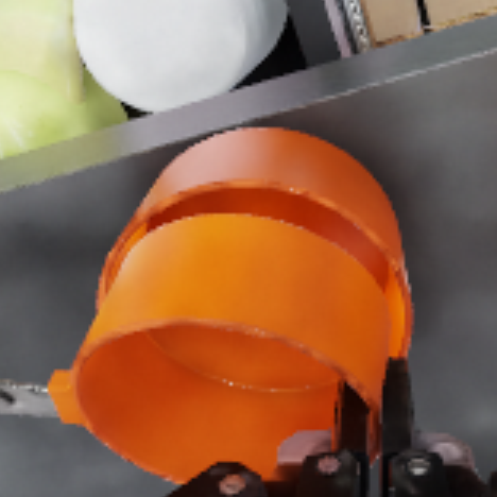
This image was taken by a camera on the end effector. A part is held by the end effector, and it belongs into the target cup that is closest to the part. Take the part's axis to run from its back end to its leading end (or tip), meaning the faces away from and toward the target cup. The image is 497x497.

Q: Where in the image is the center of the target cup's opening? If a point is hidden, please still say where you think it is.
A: (255, 324)
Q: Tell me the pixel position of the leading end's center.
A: (256, 309)
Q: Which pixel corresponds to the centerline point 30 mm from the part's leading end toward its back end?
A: (231, 406)
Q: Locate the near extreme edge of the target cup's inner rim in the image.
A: (283, 191)
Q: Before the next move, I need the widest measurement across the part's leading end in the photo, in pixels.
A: 274 px
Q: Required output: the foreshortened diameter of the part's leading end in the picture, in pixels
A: 171 px
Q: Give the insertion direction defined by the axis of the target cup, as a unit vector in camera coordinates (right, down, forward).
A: [-0.01, -0.50, 0.87]
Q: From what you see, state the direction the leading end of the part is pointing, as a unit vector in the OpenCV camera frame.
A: [0.10, -0.74, 0.67]
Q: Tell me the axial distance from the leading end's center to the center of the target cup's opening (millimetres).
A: 16 mm
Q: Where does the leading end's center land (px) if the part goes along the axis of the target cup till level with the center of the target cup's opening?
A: (262, 279)
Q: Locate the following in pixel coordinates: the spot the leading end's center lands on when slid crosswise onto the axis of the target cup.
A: (249, 356)
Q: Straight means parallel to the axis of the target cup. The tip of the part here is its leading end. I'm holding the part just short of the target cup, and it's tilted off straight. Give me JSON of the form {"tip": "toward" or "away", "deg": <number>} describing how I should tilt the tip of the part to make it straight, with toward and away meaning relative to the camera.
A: {"tip": "away", "deg": 19}
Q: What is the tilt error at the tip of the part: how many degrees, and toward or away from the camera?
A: 19° toward the camera
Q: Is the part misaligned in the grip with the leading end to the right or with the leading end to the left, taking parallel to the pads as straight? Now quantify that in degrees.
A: right, 5°
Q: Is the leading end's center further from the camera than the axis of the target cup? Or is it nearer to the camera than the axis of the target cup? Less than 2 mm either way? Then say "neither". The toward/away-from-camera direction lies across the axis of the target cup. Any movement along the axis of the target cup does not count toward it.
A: nearer
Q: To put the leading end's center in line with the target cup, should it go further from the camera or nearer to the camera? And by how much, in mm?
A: further, 15 mm
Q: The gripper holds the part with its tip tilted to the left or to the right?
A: The tip is tilted to the right.
